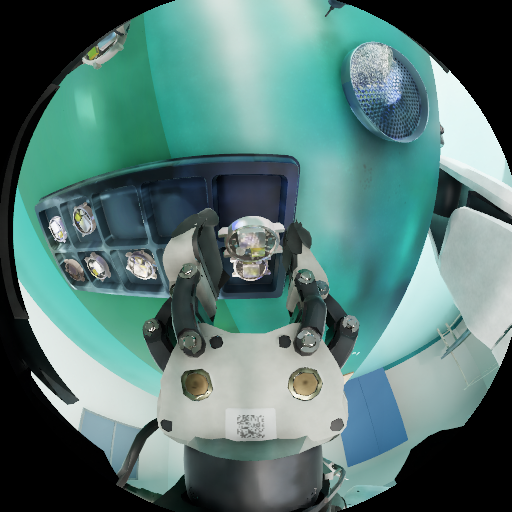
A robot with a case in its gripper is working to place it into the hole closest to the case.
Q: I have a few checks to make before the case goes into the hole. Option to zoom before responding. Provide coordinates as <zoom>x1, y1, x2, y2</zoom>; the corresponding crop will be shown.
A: <zoom>180, 140, 320, 280</zoom>
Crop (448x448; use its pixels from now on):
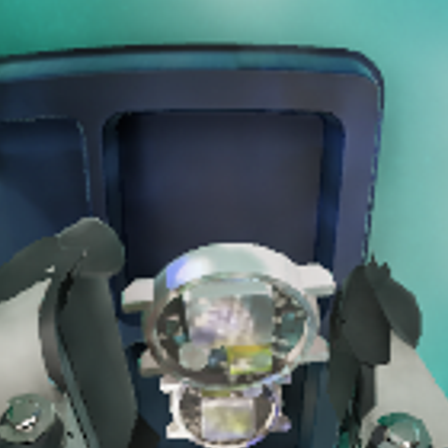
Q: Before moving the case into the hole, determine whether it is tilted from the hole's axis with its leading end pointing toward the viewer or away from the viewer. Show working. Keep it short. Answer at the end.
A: Leading end at (229, 305)
10 mm back along its center line: (231, 338)
If it were straight, that would be at (231, 328)
The difference has a component of 10.8 px away from the viewer
At about 4.18 px/mm, that's 10.8 / 4.18 = 2.6 mm
Its tail end leans asin(2.6 / 10) = 15° that way, so its leading end points toward the viewer
So: Toward
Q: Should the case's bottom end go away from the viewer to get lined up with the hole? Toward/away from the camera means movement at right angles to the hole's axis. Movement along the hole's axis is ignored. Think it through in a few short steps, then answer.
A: Leading end at (229, 305), hole at (223, 225)
Gap along the axis ≈ 36.9 mm
Pushed straight in, it lands at (223, 241)
Its miss has a component of 16.6 px away from the viewer
Scale that way ≈ 3.41 px/mm
Offset = 16.6 / 3.41 = 4.9 mm
So: No
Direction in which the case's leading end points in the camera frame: [-0.07, -0.76, 0.65]
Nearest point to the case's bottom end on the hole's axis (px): (228, 285)
